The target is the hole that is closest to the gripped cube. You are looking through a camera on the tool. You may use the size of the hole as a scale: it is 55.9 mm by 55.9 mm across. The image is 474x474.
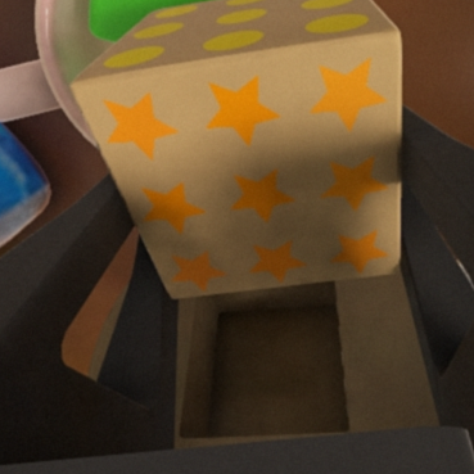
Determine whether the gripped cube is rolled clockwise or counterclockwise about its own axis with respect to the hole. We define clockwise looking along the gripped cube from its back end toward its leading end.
Counterclockwise
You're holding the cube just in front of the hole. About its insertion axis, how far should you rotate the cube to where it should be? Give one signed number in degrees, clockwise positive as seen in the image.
+2°
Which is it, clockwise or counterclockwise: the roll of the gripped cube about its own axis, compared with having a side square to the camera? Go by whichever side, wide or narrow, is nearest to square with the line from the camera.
Clockwise
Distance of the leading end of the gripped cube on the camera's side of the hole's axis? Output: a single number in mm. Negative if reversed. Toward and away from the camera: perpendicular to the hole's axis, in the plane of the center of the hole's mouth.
-13.7
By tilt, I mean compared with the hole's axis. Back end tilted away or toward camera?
away
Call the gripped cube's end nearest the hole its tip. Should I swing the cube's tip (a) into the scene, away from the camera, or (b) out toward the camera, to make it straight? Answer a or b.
a
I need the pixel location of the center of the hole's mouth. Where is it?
(264, 347)
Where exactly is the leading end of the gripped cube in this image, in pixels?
(282, 216)
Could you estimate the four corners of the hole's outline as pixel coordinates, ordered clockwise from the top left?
(198, 281), (334, 271), (350, 432), (178, 438)
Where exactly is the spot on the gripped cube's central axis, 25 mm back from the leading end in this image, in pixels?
(266, 139)
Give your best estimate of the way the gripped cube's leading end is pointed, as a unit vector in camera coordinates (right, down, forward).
[0.15, 0.80, 0.57]
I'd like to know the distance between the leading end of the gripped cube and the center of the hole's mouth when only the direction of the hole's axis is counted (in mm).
54.3 mm
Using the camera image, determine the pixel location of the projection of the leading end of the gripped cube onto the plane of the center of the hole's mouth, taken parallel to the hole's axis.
(300, 295)
